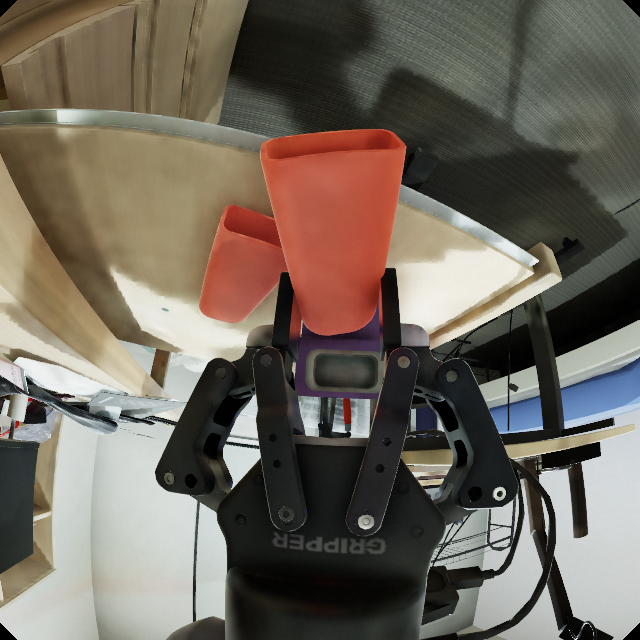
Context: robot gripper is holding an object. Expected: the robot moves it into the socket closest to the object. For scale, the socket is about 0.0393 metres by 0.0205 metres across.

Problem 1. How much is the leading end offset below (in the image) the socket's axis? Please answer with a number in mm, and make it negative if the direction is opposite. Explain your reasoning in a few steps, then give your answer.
Leading end at (338, 323), socket at (345, 371)
Gap along the axis ≈ 17.7 mm
Pushed straight in, it lands at (337, 329)
Its miss has a component of 42.0 px up in the image
Scale that way ≈ 1.64 px/mm
Offset = 42.0 / 1.64 = 25.6 mm
=> -25.6

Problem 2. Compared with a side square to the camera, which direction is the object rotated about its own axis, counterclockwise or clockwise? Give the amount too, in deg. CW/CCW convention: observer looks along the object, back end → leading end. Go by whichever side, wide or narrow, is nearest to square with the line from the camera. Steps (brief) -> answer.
Across its leading end, its midline runs from (320, 326) to (355, 321)
Square to the camera, that would run from (320, 324) to (355, 323)
So it's rolled about 8° counterclockwise
=> Counterclockwise, 8°

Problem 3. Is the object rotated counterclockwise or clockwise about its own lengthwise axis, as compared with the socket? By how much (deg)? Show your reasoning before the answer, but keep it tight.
Across its leading end, its midline runs from (320, 326) to (355, 321)
Matched to the socket, that would run from (320, 323) to (355, 324)
So it's rolled about 12° counterclockwise
=> Counterclockwise, 12°

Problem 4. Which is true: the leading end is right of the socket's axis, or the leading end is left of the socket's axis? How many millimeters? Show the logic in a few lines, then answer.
Leading end at (338, 323), socket at (345, 371)
Gap along the axis ≈ 17.7 mm
Pushed straight in, it lands at (337, 329)
Its miss has a component of 7.6 px left
Scale that way ≈ 1.65 px/mm
Offset = 7.6 / 1.65 = 4.6 mm
=> Left, 4.6 mm

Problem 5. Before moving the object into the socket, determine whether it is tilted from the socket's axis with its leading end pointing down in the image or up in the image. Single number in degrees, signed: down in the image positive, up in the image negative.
22

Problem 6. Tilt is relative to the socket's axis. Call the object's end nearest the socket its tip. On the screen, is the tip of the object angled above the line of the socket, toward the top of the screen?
No

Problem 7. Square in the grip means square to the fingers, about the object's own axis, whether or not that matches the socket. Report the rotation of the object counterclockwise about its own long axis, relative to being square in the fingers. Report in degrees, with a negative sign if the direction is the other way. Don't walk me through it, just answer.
11

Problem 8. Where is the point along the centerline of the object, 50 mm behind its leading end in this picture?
(336, 258)

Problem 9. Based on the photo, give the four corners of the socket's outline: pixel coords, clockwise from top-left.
(314, 352), (378, 355), (377, 389), (312, 386)

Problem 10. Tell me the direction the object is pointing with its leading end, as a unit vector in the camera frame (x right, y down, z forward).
[0.06, 0.56, 0.82]

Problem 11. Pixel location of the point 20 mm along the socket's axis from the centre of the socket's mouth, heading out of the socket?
(347, 369)
